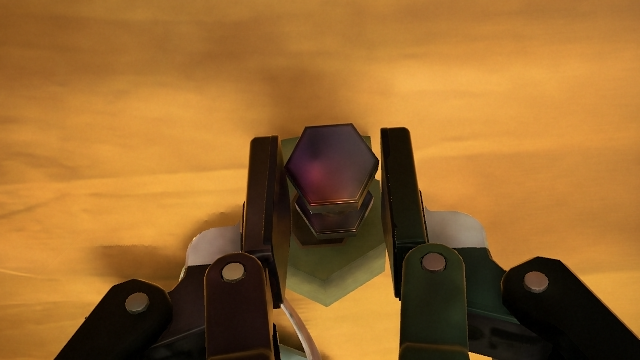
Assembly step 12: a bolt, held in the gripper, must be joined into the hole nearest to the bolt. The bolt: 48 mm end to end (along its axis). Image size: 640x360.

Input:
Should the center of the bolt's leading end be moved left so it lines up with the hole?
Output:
yes
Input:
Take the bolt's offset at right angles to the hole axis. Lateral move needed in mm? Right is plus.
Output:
-4 mm
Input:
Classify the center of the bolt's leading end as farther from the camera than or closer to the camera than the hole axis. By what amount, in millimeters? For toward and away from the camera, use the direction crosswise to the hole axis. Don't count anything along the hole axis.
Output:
0 mm
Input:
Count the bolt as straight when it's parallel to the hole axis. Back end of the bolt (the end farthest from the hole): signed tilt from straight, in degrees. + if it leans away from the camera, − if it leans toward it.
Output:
-18°
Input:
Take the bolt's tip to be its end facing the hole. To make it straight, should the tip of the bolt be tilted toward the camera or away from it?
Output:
The tip should be tilted 18° toward the camera.
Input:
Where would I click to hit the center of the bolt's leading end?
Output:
[334, 206]
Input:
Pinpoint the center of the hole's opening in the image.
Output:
[320, 214]
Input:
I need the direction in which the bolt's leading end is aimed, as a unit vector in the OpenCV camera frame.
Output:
[0.04, 0.25, 0.97]
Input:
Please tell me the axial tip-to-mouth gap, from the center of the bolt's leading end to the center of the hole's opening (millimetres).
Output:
3 mm
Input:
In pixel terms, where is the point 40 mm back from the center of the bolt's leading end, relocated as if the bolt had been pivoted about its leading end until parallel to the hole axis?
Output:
[329, 127]
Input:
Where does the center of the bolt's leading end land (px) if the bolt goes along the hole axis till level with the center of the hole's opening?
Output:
[335, 212]
